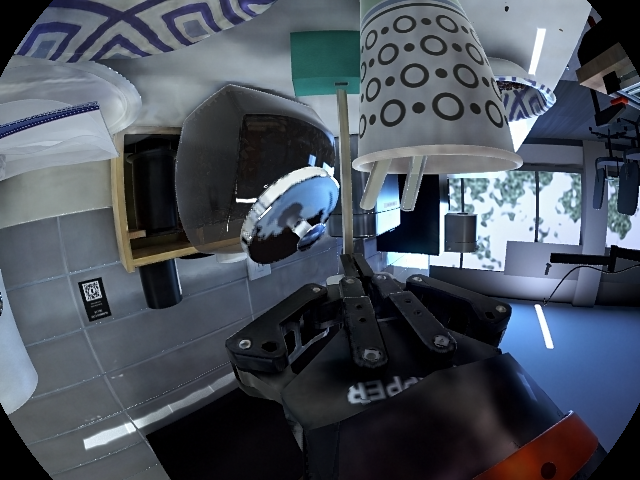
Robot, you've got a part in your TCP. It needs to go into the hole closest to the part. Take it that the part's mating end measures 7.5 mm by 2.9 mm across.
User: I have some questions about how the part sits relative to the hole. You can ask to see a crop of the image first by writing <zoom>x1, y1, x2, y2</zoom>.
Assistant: <zoom>280, 40, 380, 140</zoom>
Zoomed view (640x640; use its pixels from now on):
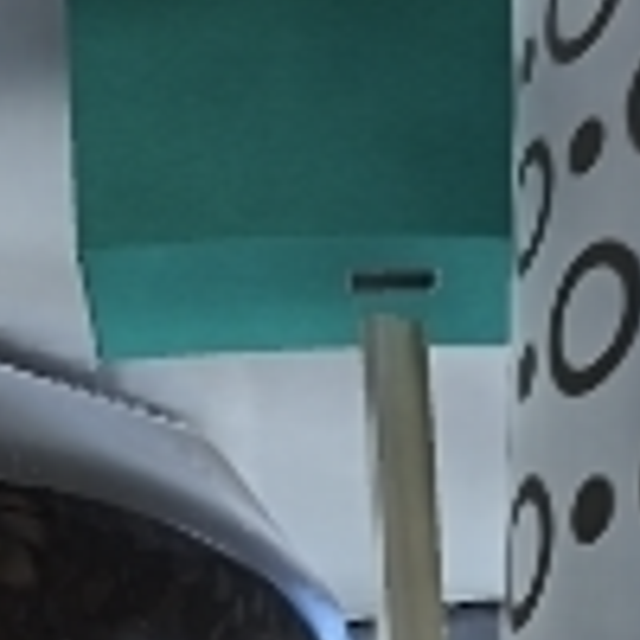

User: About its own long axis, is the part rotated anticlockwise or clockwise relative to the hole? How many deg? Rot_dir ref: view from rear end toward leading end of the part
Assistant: Unclear from this view: somewhere between 49° clockwise and 4° clockwise. I'd look again from closer, or from another side.

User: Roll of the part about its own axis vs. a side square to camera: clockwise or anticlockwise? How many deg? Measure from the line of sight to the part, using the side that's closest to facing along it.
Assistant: Can't tell exactly from this view: somewhere between 70° clockwise and 24° clockwise. A closer look or another angle would help.

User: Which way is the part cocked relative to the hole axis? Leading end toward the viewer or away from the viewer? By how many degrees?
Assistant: 1° away

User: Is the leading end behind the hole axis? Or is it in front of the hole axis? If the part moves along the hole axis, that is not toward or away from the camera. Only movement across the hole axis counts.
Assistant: In front

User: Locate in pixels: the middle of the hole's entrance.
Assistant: (392, 281)

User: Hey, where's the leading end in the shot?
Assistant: (393, 322)

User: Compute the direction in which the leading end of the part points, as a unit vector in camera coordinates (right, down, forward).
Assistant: [-0.04, -0.99, -0.15]

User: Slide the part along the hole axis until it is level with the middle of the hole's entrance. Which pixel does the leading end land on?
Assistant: (388, 270)

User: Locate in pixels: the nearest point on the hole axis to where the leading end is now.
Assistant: (397, 332)
